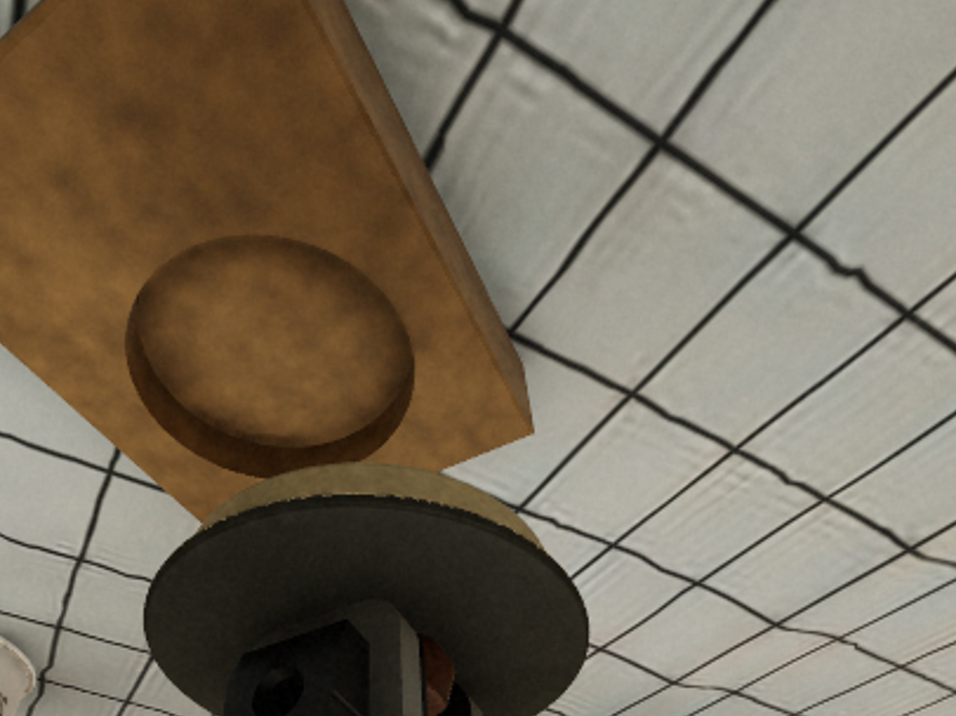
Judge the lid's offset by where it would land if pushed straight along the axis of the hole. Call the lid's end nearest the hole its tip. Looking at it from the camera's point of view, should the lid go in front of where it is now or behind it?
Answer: behind
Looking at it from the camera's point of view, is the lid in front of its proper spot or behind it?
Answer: front
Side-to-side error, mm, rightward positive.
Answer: 20.4 mm
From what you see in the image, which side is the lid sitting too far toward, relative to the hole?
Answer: The right
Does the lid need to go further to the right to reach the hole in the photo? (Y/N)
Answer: N
